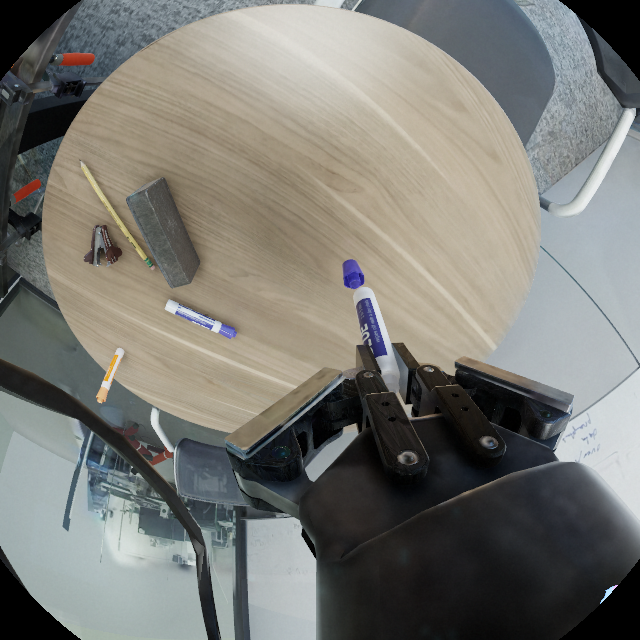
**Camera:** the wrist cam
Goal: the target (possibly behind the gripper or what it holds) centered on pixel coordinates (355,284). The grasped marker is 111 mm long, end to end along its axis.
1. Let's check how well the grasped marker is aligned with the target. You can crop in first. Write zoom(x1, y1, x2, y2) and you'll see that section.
zoom(310, 250, 410, 350)
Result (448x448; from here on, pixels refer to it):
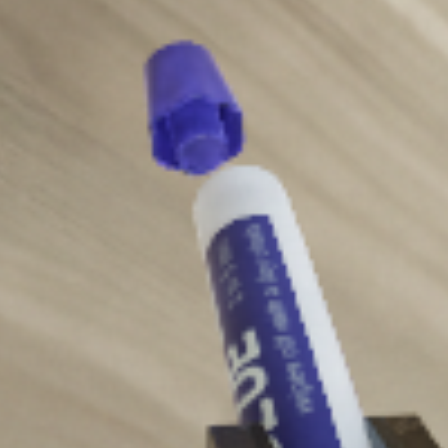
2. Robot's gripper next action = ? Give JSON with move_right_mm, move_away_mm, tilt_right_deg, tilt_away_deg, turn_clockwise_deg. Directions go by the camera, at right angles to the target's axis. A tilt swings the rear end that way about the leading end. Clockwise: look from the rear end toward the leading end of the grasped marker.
{"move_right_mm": -4.2, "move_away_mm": -2.1, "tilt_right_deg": 0, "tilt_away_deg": 9, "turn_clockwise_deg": 0}
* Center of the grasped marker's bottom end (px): (240, 206)
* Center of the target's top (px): (202, 154)
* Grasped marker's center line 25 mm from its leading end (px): (262, 283)
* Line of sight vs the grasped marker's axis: 32°
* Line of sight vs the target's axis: 39°
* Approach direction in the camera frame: [-0.07, -0.70, 0.71]
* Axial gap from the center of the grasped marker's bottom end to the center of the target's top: 14.6 mm
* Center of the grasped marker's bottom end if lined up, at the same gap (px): (215, 203)
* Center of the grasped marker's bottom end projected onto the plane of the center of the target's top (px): (225, 157)
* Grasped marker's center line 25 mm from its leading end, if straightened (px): (267, 301)
